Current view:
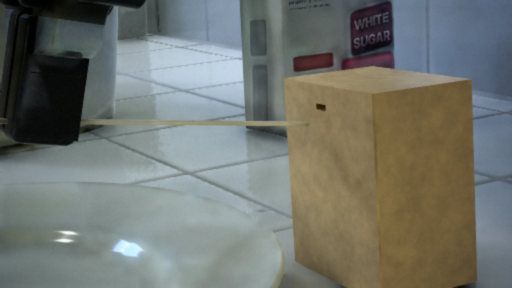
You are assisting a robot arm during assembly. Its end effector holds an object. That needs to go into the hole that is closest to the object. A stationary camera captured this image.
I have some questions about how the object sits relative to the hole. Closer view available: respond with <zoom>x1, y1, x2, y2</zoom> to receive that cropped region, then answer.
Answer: <zoom>240, 70, 350, 180</zoom>
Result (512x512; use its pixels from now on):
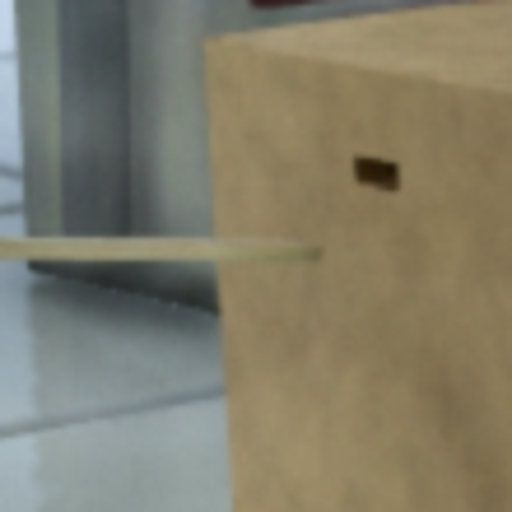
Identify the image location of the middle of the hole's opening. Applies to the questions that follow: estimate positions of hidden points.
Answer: (376, 173)
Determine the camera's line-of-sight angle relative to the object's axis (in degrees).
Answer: 53 degrees
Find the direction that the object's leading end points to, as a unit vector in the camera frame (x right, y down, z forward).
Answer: [0.82, 0.00, 0.57]
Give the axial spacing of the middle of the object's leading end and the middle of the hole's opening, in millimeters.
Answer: 3.2 mm
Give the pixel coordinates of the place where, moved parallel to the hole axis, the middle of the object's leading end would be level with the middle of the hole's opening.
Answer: (341, 245)
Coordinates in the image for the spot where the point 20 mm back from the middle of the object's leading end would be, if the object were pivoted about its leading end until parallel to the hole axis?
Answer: (75, 287)
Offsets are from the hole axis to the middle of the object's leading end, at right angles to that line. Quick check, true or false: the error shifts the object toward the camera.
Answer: False
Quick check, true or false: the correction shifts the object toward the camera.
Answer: True
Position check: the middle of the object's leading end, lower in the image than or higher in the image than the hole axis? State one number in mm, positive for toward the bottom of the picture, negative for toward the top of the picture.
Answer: 5.0
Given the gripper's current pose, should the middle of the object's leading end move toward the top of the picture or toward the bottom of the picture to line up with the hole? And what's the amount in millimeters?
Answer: up, 5.0 mm
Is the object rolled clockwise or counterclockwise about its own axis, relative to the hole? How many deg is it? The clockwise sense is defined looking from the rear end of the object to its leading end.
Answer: Can't tell exactly from this view: somewhere between 26 degrees clockwise and 5 degrees counterclockwise. A closer look or another angle would help.
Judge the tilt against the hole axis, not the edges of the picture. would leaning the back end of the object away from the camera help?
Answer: yes
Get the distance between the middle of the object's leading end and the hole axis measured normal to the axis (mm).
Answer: 8.6 mm
